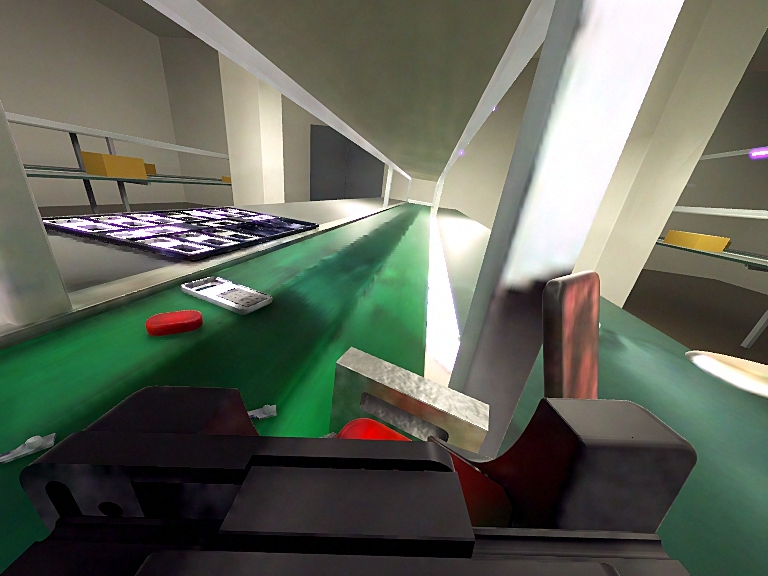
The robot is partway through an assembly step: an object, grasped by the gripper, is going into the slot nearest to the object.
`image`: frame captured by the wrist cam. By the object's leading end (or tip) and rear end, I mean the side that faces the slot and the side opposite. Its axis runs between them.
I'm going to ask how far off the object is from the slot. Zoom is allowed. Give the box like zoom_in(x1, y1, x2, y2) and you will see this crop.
zoom_in(290, 350, 470, 530)
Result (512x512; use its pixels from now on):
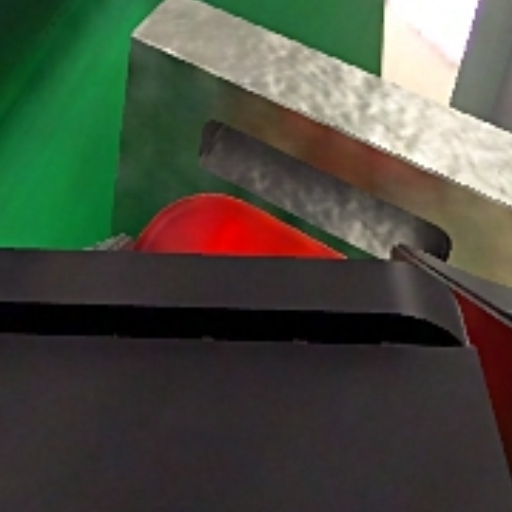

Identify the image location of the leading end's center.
(297, 241)

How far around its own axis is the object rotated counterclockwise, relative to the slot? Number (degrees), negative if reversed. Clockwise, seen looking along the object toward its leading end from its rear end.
+0.1

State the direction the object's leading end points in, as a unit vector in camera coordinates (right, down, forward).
[0.45, -0.47, 0.76]

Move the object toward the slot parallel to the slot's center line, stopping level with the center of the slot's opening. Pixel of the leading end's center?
(317, 196)

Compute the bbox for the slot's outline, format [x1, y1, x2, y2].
[199, 121, 449, 278]

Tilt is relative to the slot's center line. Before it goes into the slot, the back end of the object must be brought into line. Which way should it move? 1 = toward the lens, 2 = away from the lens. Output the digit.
1

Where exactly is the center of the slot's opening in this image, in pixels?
(316, 197)
